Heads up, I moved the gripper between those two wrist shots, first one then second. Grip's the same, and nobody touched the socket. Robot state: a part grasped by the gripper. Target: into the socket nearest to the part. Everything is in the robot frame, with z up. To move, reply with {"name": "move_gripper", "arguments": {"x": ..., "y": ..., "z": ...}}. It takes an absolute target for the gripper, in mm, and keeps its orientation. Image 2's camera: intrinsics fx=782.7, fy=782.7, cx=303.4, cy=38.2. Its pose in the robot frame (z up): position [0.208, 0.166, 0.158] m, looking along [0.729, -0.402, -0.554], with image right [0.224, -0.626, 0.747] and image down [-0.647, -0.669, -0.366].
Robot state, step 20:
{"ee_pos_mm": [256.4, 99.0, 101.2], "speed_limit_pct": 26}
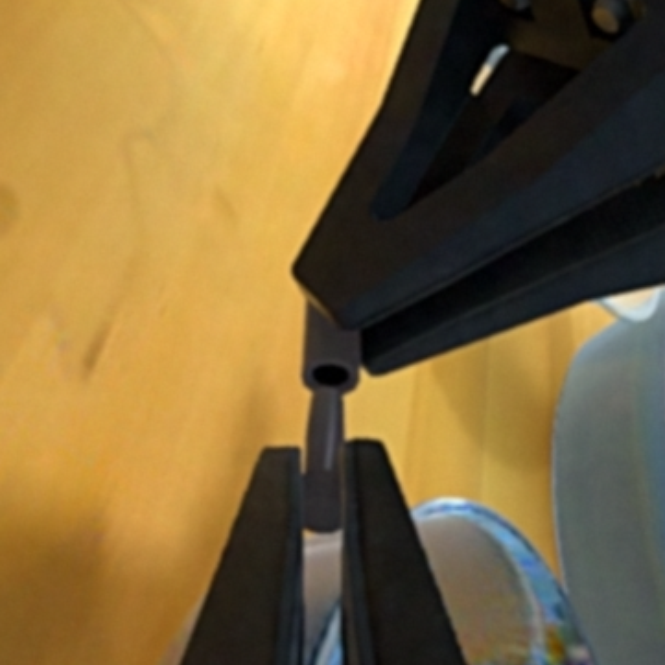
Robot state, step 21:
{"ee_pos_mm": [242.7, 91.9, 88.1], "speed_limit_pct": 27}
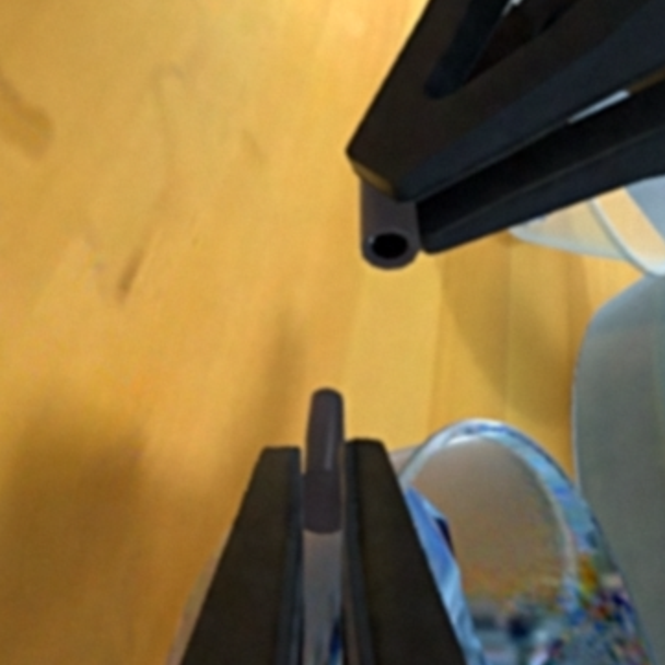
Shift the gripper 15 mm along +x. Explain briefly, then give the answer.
Now at [242.7, 91.9, 88.1]
Move by [15.0, 0.0, 0.0]
x: 242.7 + 15.0 = 257.7
y: 91.9 + 0.0 = 91.9
z: 88.1 + 0.0 = 88.1
Final answer: {"name": "move_gripper", "arguments": {"x": 257.7, "y": 91.9, "z": 88.1}}

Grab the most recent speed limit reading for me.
27%

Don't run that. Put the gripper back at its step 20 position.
{"name": "move_gripper", "arguments": {"x": 256.4, "y": 99.0, "z": 101.2}}
